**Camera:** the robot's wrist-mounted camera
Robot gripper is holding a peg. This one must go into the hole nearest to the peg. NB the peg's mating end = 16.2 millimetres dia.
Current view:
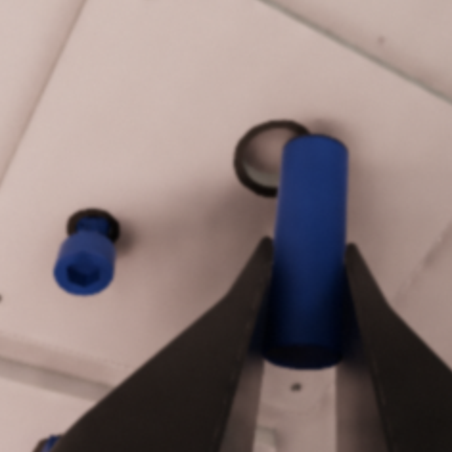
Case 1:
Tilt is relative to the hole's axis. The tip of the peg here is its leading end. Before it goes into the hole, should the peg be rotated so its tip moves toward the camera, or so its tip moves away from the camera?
It should be rotated so its tip moves away from the camera.
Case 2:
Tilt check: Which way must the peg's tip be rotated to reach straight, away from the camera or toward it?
The tip must be rotated 25° away from the camera.
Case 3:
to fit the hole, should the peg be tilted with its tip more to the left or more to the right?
left
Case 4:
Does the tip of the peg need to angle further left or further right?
Further left
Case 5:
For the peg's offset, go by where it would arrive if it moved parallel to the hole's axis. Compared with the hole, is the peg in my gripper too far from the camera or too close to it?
It's too close to the camera.
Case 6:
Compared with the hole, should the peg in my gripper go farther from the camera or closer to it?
It should go farther from the camera.
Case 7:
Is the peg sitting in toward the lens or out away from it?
in
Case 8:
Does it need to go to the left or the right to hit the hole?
left
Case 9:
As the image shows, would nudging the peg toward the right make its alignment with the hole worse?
Yes
